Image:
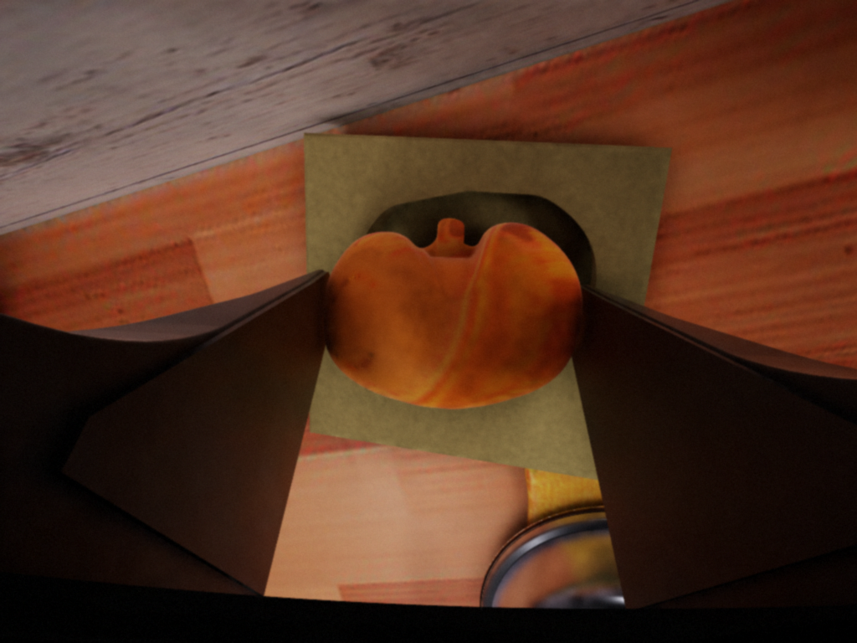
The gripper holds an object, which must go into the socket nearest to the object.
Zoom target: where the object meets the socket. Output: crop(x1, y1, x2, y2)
crop(200, 110, 620, 530)
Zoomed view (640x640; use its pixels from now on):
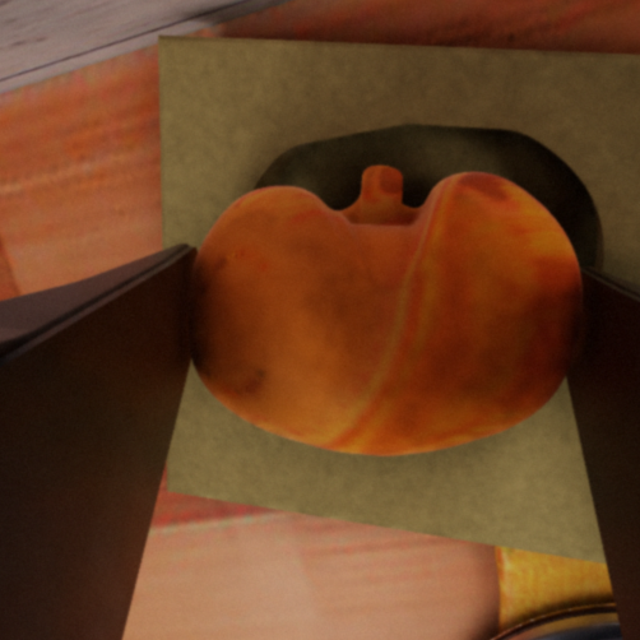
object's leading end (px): (381, 307)
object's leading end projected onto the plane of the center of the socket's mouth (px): (390, 295)
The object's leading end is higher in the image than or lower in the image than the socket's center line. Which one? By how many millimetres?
5.6 mm lower
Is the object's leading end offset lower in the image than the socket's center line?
yes
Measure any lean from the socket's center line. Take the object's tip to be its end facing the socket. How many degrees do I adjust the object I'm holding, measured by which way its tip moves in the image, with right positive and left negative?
14°
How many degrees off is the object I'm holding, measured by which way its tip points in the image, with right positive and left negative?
-14°
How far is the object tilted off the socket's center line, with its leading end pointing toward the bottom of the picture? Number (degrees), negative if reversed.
3
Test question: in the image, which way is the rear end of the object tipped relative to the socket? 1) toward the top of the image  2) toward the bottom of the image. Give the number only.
1
